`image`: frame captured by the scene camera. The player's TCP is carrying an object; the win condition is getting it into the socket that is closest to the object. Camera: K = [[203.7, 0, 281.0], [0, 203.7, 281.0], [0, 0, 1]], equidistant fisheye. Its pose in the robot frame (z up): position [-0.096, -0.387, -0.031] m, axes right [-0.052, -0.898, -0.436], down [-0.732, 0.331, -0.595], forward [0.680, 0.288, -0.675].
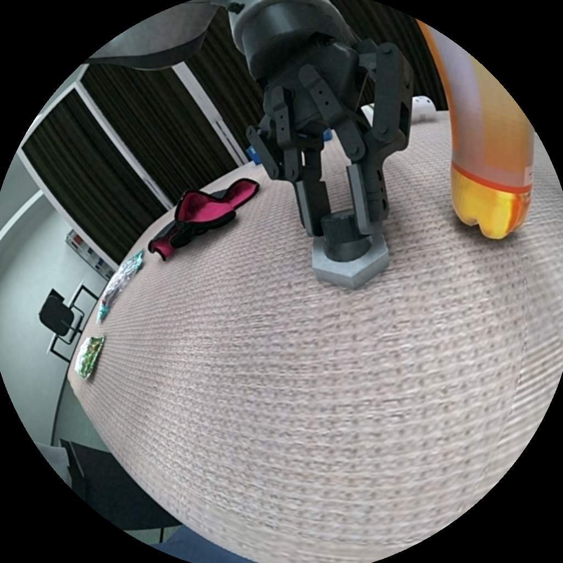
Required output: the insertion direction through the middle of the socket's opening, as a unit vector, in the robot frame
[0.00, 0.00, -1.00]
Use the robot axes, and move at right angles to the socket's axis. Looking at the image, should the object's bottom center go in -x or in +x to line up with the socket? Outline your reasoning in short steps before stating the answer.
Move right ≈ -3.0 mm, along [-0.11, -0.99, 0.00]
Move away from the camera ≈ 2.6 mm, along [0.99, -0.11, 0.00]
x: -3.0 × -0.11 + 2.6 × 0.99 = 2.9 mm
Answer: +x
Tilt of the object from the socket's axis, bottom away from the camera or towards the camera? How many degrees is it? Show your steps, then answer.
Bottom at (349, 235)
10 mm back along its center line: (345, 220)
If it were straight, that would be at (345, 223)
The difference has a component of 3.9 px away from the camera
At about 0.93 px/mm, that's 3.9 / 0.93 = 4.2 mm
Its top leans asin(4.2 / 10) = 25° that way, so its bottom points towards the camera
Answer: 25 degrees towards
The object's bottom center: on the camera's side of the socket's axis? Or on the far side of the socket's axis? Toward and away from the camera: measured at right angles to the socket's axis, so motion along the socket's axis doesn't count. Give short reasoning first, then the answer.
Bottom at (349, 235), socket at (347, 243)
Gap along the axis ≈ 8.0 mm
Pushed straight in, it lands at (351, 244)
Its miss has a component of 2.6 px towards the camera
Scale that way ≈ 0.99 px/mm
Offset = 2.6 / 0.99 = 2.6 mm
Answer: camera's side
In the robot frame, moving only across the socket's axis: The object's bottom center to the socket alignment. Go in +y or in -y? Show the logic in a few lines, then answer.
Move right ≈ -3.0 mm, along [-0.11, -0.99, 0.00]
Move away from the camera ≈ 2.6 mm, along [0.99, -0.11, 0.00]
y: -3.0 × -0.99 + 2.6 × -0.11 = 2.7 mm
Answer: +y
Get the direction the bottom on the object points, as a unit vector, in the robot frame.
[-0.41, 0.12, -0.90]
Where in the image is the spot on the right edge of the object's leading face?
(372, 230)
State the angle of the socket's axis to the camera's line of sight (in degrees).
49
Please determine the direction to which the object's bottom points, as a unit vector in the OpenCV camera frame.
[0.30, 0.88, 0.37]
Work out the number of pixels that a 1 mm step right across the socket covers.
1.4
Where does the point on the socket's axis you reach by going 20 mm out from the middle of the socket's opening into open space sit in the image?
(339, 220)
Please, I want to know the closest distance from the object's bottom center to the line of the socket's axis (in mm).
4.0
